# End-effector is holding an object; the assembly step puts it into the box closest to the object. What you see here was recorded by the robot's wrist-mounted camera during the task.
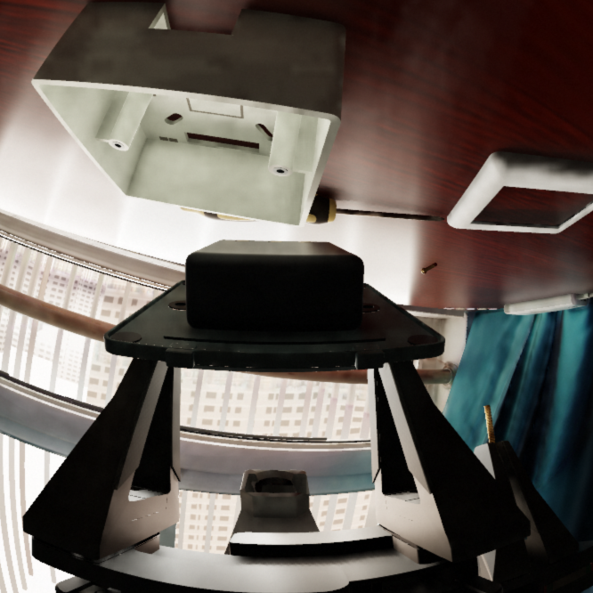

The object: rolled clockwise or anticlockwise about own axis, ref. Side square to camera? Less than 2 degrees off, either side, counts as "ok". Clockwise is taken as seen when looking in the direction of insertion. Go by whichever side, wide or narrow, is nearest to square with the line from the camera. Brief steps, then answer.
Across its leading end, its midline runs from [204, 243] to [344, 246]
Square to the camera, that would run from [204, 243] to [344, 246]
So it's rolled about 0°
=> ok

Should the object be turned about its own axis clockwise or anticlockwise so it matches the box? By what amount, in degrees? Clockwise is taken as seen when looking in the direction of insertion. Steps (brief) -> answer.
Across its leading end, its midline runs from [204, 243] to [344, 246]
Matched to the box, that would run from [204, 243] to [344, 246]
So it's rolled about 0°
=> 0 degrees

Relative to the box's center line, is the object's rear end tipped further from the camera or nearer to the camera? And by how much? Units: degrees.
17 degrees further

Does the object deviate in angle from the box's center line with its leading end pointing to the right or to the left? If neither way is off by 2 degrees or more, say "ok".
Left

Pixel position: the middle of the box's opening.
[190, 169]

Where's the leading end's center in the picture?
[274, 246]

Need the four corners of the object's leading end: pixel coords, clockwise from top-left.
[184, 251], [217, 238], [331, 241], [364, 255]

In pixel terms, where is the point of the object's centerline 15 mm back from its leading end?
[274, 292]

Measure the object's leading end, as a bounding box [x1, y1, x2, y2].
[184, 238, 364, 255]

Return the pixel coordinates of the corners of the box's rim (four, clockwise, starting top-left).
[36, 83], [332, 119], [299, 226], [125, 195]

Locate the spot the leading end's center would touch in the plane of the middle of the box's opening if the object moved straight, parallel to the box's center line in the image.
[284, 185]
